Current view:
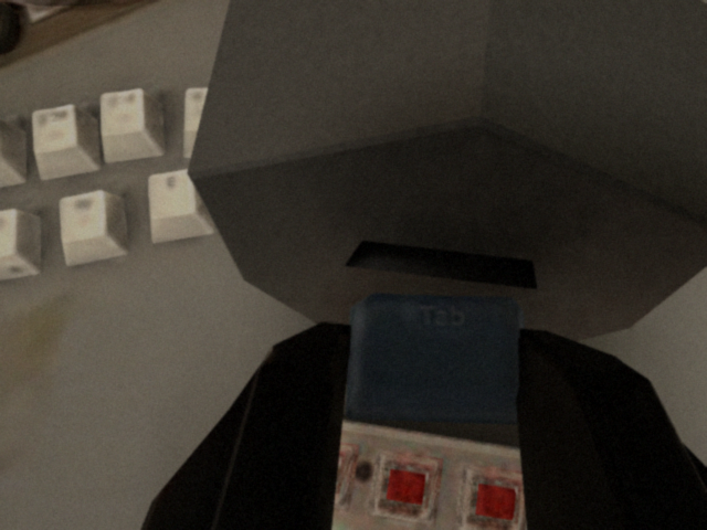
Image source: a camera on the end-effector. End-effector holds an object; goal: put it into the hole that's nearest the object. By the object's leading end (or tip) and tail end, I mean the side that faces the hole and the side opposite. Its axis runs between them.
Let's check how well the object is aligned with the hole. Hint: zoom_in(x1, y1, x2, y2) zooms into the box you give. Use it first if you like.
zoom_in(250, 150, 570, 470)
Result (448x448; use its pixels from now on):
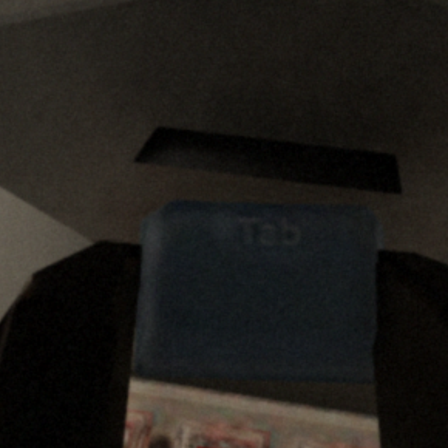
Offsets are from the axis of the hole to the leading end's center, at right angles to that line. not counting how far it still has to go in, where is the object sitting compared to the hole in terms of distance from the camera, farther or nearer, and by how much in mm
farther, 6 mm
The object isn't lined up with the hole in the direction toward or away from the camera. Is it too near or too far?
Too far
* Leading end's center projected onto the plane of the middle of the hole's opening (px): (267, 180)
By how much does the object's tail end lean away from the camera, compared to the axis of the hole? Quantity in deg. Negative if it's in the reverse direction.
0.0
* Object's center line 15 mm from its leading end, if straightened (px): (251, 342)
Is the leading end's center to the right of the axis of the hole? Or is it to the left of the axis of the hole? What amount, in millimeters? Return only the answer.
0 mm
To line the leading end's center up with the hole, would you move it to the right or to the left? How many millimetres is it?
0 mm
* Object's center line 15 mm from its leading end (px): (265, 343)
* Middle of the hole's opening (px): (270, 160)
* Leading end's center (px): (264, 208)
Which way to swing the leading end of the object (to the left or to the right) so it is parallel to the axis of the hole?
Right
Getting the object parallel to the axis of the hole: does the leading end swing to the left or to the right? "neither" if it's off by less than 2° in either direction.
Right
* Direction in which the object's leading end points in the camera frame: [0.04, -0.93, 0.36]
